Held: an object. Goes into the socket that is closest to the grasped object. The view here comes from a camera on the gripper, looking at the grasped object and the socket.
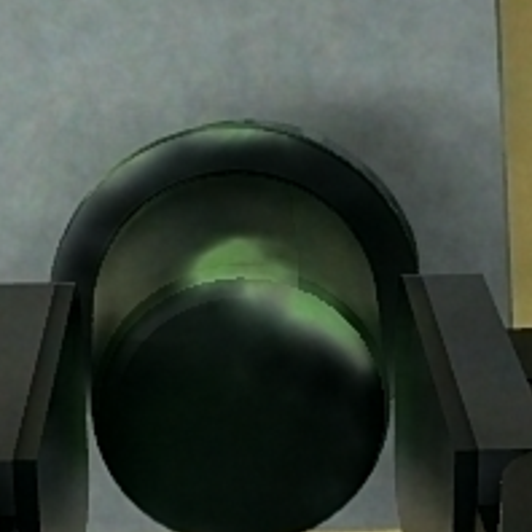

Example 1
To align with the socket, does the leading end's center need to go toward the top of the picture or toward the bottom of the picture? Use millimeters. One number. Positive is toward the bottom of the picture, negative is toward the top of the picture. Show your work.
Leading end at [234, 304], socket at [248, 295]
Gap along the axis ≈ 22.1 mm
Pushed straight in, it lands at [248, 272]
Its miss has a component of 22.8 px toward the top of the picture
Scale that way ≈ 9.53 px/mm
Offset = 22.8 / 9.53 = 2.4 mm
Final answer: 2.4
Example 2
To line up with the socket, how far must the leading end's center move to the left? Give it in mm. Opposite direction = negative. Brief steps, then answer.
Leading end at [234, 304], socket at [248, 295]
Gap along the axis ≈ 22.1 mm
Pushed straight in, it lands at [248, 272]
Its miss has a component of 0.2 px to the left
Scale that way ≈ 9.6 px/mm
Offset = 0.2 / 9.6 = 0.0 mm
Final answer: 0.0
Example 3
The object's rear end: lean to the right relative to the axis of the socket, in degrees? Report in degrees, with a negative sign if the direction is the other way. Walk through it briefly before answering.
Leading end at [234, 304]
20 mm back along its center line: [239, 379]
If it were straight, that would be at [219, 340]
The difference has a component of 19.5 px to the right
At about 12.13 px/mm, that's 19.5 / 12.13 = 1.6 mm
Its rear end leans asin(1.6 / 20) = 5° that way, so its leading end points to the left
Final answer: 5
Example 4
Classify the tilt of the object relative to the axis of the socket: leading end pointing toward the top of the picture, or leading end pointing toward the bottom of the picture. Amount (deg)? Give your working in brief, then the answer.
Leading end at [234, 304]
20 mm back along its center line: [239, 379]
If it were straight, that would be at [219, 340]
The difference has a component of 39.8 px toward the bottom of the picture
At about 11.97 px/mm, that's 39.8 / 11.97 = 3.3 mm
Its rear end leans asin(3.3 / 20) = 9° that way, so its leading end points toward the top of the picture
Final answer: Up, 9°
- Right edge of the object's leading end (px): [420, 301]
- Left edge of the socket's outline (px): [74, 294]
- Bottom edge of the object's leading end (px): [234, 475]
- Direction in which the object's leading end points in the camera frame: [-0.01, -0.32, 0.95]
